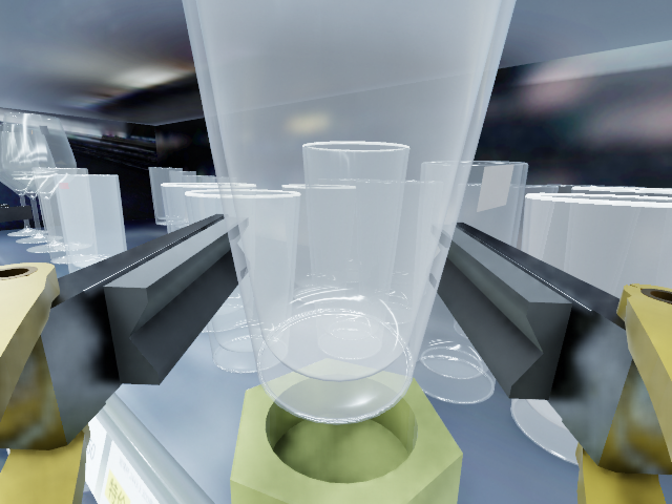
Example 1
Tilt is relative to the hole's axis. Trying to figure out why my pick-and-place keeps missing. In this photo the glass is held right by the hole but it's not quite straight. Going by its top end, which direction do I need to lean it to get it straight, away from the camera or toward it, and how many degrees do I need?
Away from the camera, 14°

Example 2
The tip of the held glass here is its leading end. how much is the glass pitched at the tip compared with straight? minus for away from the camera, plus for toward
-14°

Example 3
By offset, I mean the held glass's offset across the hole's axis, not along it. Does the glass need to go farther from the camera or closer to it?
Farther from the camera, by 6.1 mm.

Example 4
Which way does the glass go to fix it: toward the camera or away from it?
Away from the camera, 6.1 mm.

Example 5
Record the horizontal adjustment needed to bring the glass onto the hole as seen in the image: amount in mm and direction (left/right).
3.2 mm right

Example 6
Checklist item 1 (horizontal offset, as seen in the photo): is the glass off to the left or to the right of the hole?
Left
